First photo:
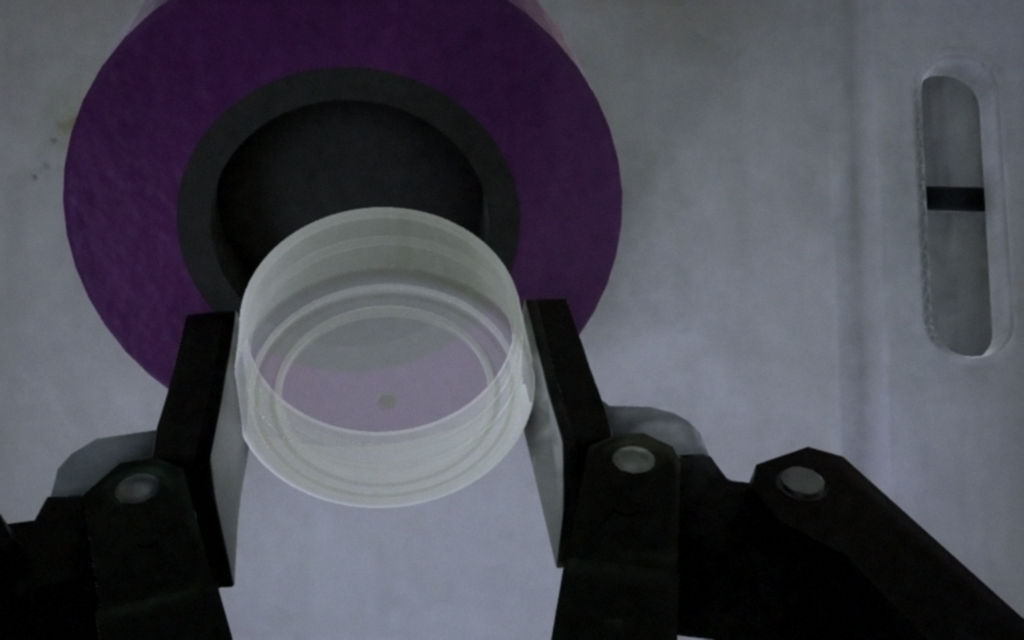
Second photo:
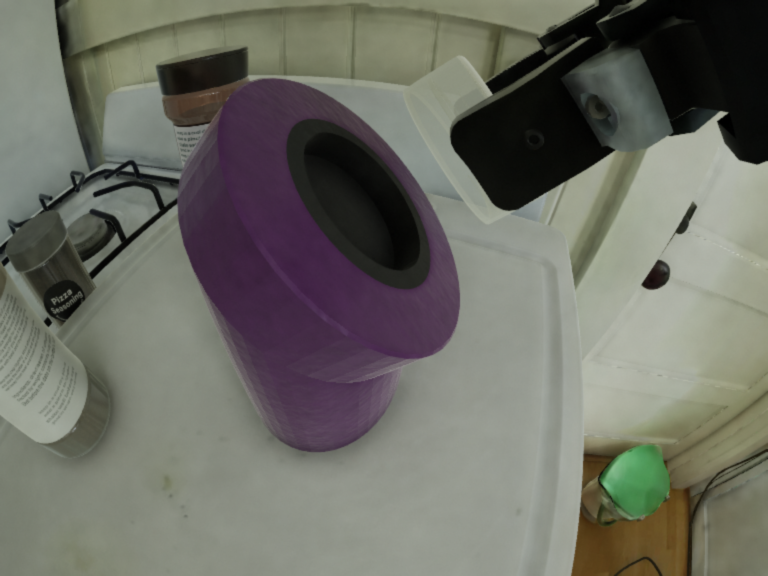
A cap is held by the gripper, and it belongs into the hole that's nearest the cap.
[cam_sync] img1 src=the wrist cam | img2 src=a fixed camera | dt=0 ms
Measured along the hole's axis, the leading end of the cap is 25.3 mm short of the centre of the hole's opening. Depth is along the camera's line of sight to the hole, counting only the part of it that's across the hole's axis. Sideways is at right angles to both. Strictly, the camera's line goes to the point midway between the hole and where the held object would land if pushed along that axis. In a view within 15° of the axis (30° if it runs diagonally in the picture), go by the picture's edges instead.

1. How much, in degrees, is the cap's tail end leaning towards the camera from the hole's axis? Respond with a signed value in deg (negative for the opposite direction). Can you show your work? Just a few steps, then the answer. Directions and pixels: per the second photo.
If it were straight, the cap would be seen about 80° from end-on
It's seen about 81° from end-on
Its tail end leans 81 - 80 = 1° further from the camera, so its leading end points nearer to the camera
=> -1

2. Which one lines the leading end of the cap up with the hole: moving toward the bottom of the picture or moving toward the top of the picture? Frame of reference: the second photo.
up

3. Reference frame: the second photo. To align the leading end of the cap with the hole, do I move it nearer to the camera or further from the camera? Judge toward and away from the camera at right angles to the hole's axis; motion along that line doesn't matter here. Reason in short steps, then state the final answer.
The second photo: leading end at (450, 154), hole at (368, 196)
The first photo: leading end at (382, 329), hole at (351, 230)
Let g be the gap along the axis, d the offset away from the second photo's camera, and s the offset downward in the second photo
s ≈ 3.6 mm
In the second photo it looks 25.2 mm out along the axis: 0.91 g + 0.42 d - 0.01 s = 25.2
In the first photo it looks 5.1 mm across the axis (right is positive): 1.0 d - 0.1 s = 5.1
Solving: g = 25.2 mm, d = 5.5 mm
=> nearer

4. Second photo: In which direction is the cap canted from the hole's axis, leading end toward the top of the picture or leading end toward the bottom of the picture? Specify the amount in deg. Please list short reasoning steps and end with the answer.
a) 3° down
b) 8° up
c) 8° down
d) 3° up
Leading end at (450, 154)
10 mm back along its center line: (481, 136)
If it were straight, that would be at (480, 135)
The difference has a component of 2.0 px toward the bottom of the picture
At about 3.71 px/mm, that's 2.0 / 3.71 = 0.5 mm
Its tail end leans asin(0.5 / 10) = 3° that way, so its leading end points toward the top of the picture
=> d

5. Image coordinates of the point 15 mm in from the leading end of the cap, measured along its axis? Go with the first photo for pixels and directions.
(385, 388)

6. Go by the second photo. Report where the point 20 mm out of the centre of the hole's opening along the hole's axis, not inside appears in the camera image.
(423, 156)

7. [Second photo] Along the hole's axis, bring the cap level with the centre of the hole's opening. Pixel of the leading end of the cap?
(382, 201)

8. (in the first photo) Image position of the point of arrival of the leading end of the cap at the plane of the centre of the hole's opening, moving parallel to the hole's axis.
(380, 252)

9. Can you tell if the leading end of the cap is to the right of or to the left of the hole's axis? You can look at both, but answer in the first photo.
right
